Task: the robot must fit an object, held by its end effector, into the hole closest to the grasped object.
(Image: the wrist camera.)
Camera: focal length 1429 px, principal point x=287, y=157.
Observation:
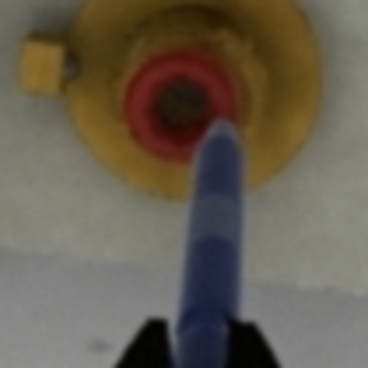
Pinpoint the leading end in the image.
x=222, y=128

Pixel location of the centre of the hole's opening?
x=180, y=110

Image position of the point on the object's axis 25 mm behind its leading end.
x=217, y=203

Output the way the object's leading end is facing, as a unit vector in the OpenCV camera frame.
[-0.01, -0.44, 0.90]

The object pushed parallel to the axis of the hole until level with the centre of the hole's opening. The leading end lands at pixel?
x=223, y=126

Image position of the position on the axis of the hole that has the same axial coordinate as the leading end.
x=179, y=112

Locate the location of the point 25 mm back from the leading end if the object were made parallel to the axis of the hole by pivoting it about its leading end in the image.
x=208, y=178

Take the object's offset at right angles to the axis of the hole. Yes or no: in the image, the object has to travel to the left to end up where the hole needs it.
Yes

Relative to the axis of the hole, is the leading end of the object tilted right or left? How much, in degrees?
5 degrees left

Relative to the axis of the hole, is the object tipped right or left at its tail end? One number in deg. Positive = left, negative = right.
-5

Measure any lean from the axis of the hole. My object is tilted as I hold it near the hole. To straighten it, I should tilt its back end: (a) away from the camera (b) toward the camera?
b
